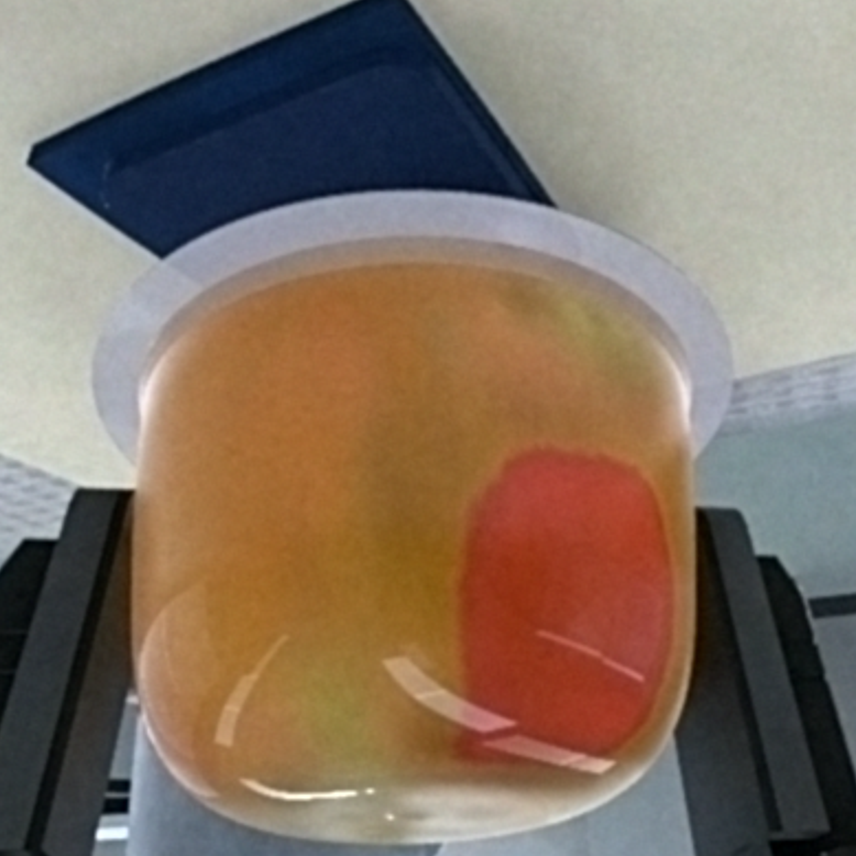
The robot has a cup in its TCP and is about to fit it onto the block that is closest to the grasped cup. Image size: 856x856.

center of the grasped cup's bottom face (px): (414, 423)
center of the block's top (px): (351, 239)
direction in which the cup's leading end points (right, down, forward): [-0.04, -0.73, 0.68]
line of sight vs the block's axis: 54.5°
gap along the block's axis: 32.9 mm
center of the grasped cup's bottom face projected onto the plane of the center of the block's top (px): (416, 238)
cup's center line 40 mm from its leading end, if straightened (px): (411, 741)

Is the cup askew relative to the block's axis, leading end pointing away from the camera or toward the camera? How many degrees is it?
away, 8.3°

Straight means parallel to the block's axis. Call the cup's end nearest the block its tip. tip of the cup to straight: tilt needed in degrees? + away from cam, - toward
-8.3°

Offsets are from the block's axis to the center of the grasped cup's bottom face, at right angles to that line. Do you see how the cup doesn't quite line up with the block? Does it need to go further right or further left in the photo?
It needs to go further left.

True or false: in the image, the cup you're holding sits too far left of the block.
False

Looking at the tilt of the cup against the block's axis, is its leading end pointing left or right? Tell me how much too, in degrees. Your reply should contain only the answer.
right, 0.5°
